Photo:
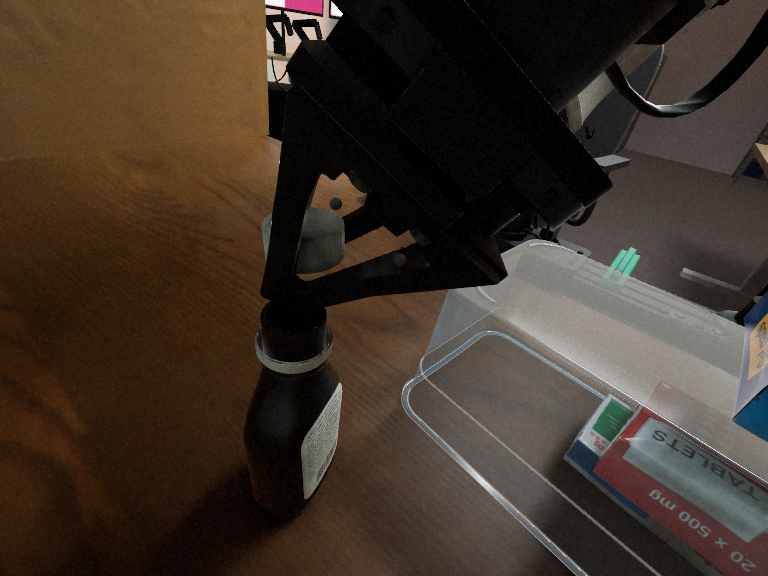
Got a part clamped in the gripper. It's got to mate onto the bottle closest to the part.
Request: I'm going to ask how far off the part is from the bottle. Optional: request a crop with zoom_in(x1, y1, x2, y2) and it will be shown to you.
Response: zoom_in(200, 160, 400, 360)
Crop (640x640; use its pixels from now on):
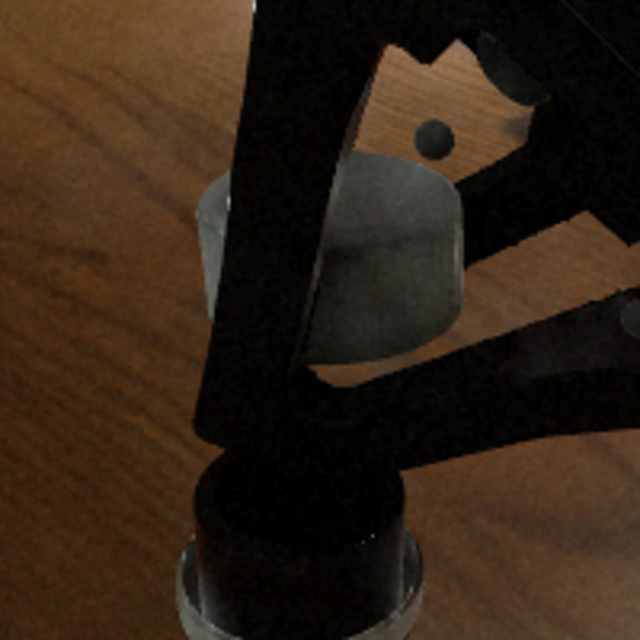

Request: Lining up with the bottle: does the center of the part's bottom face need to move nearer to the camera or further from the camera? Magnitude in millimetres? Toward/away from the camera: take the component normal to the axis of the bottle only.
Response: nearer, 15.5 mm

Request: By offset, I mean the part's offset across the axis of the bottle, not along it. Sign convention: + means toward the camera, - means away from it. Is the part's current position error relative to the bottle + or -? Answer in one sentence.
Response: The error is -.

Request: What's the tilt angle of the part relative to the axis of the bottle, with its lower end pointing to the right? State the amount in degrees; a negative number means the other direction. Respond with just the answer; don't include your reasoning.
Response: 4

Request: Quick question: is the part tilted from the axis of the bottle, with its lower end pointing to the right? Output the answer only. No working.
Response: yes

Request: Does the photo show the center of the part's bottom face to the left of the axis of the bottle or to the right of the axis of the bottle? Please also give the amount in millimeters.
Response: right, 4.6 mm

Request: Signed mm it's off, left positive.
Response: -4.6 mm

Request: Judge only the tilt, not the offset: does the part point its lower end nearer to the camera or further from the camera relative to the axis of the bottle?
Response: nearer

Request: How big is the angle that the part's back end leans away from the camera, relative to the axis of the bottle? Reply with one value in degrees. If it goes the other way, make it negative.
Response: 2

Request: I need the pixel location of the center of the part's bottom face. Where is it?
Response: (338, 300)

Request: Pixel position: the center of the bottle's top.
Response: (300, 488)

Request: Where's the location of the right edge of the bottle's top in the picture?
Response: (407, 485)

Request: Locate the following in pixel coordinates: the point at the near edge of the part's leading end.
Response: (340, 365)

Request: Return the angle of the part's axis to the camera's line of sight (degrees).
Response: 62°

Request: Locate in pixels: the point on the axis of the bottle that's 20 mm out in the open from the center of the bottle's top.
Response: (297, 346)

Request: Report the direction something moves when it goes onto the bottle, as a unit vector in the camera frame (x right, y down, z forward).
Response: [-0.12, 0.81, 0.57]

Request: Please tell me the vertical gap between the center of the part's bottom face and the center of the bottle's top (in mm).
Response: 16.8 mm

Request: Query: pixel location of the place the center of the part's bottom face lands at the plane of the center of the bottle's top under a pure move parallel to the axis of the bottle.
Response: (338, 412)
